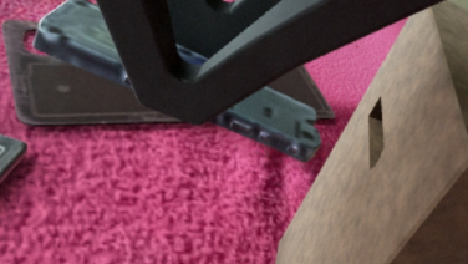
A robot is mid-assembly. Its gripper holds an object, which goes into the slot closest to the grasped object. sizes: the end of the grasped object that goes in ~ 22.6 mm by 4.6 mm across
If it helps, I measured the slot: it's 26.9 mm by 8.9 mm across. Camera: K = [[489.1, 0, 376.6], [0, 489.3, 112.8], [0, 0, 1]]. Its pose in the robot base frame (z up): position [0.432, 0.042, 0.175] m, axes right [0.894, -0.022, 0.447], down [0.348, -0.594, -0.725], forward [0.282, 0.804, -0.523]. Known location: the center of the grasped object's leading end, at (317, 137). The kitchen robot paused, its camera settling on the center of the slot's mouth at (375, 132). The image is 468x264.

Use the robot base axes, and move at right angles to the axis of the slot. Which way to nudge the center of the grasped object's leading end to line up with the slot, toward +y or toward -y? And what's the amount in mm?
+y, 11 mm

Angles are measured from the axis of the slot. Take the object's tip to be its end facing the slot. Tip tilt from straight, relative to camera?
4° away from the camera.

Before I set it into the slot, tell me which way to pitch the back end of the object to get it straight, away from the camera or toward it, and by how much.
Away from the camera by 4°

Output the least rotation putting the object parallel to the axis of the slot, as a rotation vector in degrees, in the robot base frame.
[0, -6, -1]

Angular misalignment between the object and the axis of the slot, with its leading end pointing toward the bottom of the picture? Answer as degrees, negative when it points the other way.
4

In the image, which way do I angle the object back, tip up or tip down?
Tip up

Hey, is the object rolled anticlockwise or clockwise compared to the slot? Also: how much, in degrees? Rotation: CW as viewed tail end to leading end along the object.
Anticlockwise, 8 degrees

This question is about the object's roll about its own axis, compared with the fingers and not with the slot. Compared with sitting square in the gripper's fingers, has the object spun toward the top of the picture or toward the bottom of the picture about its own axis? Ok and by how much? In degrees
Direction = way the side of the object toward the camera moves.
Up, 15 degrees

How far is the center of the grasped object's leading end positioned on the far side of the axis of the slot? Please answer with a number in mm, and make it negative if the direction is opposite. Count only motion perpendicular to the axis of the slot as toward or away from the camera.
-9

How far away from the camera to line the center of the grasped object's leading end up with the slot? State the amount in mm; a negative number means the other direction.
9

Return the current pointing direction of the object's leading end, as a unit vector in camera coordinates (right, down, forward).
[0.84, 0.41, 0.35]

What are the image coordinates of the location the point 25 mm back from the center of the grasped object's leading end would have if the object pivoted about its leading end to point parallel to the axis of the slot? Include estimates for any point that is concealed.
(225, 103)
